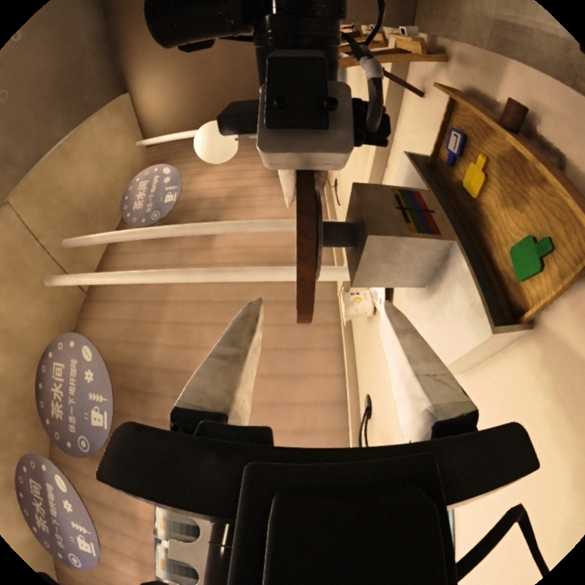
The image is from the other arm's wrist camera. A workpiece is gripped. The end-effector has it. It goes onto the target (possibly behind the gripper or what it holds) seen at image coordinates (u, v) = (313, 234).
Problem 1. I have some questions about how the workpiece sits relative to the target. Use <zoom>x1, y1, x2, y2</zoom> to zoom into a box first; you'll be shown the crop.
<zoom>170, 110, 450, 390</zoom>
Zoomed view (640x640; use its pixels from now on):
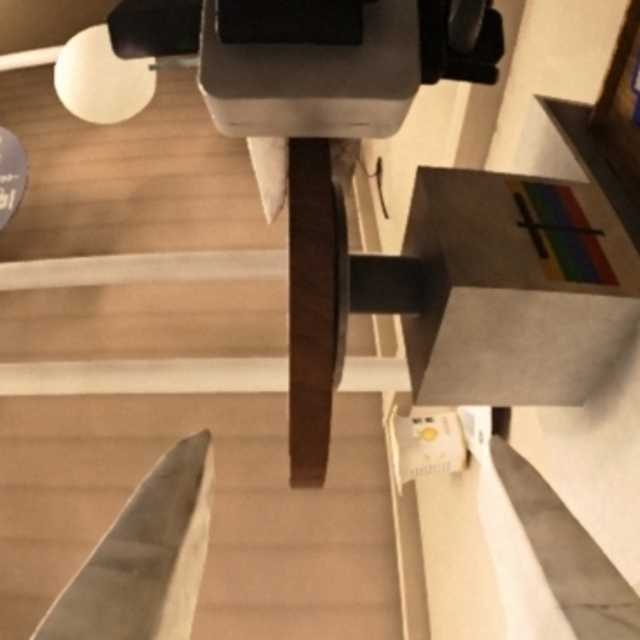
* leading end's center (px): x=319, y=293
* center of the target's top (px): x=328, y=283
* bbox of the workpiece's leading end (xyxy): [311, 98, 334, 489]
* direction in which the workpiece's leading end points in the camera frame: [1.00, 0.00, -0.01]
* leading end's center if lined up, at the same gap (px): x=318, y=283
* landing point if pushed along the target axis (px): x=329, y=293
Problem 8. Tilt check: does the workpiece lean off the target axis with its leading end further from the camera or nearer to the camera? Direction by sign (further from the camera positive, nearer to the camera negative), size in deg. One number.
-1
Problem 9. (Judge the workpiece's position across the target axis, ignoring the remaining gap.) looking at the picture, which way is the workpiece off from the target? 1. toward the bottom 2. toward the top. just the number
1
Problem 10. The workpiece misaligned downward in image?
Yes
